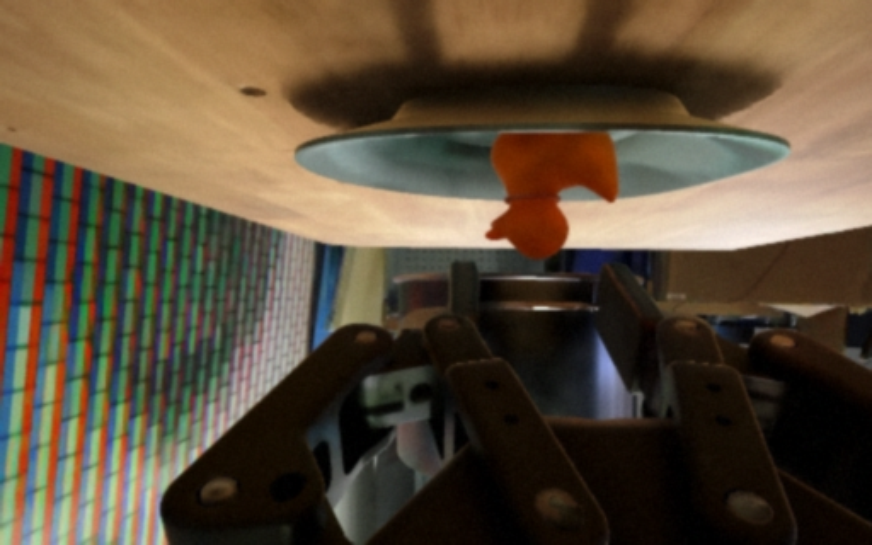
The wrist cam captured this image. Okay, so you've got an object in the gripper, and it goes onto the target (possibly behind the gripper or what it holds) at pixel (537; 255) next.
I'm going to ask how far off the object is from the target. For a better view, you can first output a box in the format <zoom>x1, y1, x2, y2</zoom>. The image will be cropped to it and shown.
<zoom>350, 60, 790, 500</zoom>
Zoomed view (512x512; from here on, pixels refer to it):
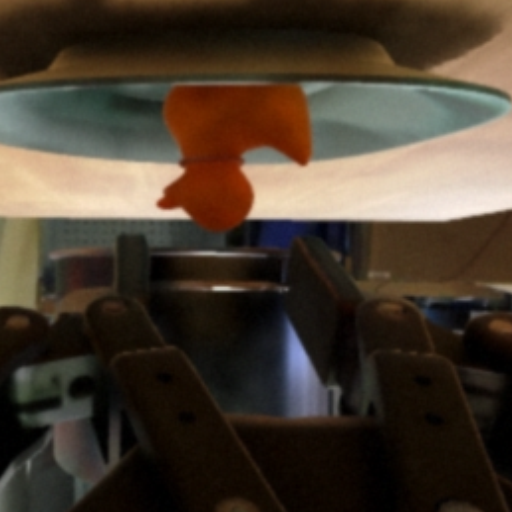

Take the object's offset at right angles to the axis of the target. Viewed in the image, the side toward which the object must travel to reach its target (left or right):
Right

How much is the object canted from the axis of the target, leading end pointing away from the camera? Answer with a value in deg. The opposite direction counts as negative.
+1
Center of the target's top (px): (217, 227)
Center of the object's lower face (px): (190, 253)
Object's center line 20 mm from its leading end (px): (190, 312)
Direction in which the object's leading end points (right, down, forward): [0.01, -1.00, 0.06]
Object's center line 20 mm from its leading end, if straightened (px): (189, 312)
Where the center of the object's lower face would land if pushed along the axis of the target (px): (190, 227)
